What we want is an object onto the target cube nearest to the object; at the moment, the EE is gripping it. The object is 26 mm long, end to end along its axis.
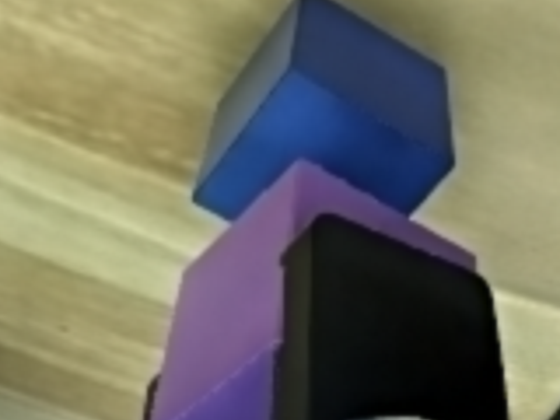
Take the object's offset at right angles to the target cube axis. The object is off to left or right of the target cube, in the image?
Right
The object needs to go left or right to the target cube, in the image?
Left
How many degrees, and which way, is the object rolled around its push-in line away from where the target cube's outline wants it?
3.3° clockwise.
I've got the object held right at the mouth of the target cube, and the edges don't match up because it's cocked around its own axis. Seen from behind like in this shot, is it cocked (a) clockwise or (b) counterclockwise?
a
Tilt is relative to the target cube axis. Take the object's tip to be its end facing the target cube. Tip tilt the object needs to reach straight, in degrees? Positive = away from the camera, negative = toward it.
+8.1°
